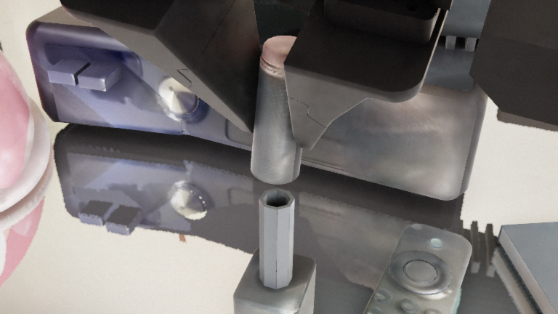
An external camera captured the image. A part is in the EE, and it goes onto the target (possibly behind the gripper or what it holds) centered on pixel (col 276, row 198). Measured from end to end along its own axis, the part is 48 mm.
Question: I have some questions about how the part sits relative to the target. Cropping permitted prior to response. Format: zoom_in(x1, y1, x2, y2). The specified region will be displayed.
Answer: zoom_in(170, 40, 390, 260)
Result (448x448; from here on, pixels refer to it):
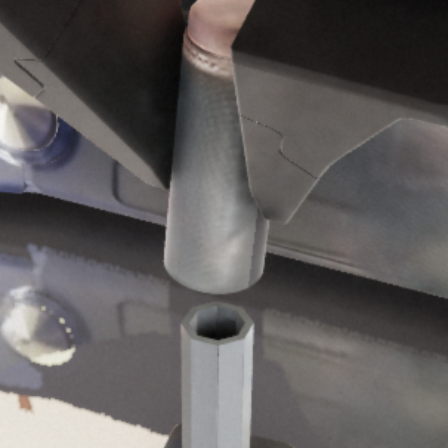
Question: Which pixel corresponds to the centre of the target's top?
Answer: (217, 322)
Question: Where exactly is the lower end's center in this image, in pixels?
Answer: (213, 262)
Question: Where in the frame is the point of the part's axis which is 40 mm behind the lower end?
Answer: (236, 53)
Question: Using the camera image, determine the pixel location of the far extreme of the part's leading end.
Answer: (214, 233)
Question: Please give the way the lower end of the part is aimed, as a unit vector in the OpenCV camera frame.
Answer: [-0.09, 0.81, 0.58]
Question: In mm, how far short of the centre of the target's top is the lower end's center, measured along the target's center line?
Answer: 14.3 mm
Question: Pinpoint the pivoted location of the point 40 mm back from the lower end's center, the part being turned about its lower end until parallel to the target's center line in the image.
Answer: (215, 48)
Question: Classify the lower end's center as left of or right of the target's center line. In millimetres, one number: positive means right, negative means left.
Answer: -0.7
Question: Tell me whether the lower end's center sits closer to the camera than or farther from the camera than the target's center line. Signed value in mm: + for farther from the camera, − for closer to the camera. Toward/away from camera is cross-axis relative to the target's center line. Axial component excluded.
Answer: -1.8
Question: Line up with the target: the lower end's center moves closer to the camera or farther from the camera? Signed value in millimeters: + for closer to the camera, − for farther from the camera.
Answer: -1.8
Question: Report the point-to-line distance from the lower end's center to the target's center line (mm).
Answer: 1.9 mm
